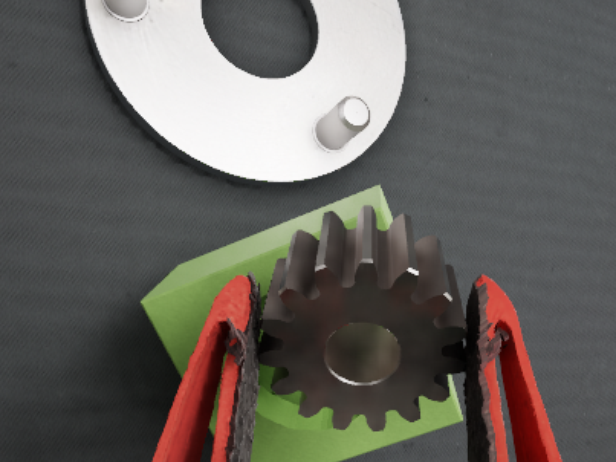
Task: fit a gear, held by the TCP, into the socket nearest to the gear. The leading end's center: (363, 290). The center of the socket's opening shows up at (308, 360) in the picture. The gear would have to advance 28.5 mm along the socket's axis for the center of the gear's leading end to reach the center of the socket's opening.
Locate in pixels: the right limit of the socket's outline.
(387, 373)

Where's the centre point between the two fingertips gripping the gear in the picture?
(363, 272)

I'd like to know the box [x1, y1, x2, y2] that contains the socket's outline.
[228, 284, 387, 430]

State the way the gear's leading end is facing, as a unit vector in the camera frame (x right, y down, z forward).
[0.03, -0.55, 0.83]

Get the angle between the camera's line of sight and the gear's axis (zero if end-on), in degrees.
30

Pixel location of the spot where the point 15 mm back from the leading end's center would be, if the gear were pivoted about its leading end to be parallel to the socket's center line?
(362, 311)

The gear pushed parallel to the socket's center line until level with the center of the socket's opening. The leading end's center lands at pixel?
(364, 258)

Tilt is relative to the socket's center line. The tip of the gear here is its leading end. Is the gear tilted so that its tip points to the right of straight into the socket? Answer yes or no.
no

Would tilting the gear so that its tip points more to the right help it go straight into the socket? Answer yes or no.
yes

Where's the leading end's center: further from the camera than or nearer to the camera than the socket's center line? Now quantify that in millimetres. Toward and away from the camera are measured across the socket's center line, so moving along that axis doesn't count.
33.3 mm nearer

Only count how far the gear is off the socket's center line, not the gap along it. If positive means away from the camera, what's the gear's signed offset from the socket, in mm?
-33.3 mm

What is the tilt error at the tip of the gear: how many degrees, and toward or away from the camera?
12° toward the camera

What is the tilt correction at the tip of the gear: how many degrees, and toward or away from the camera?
12° away from the camera
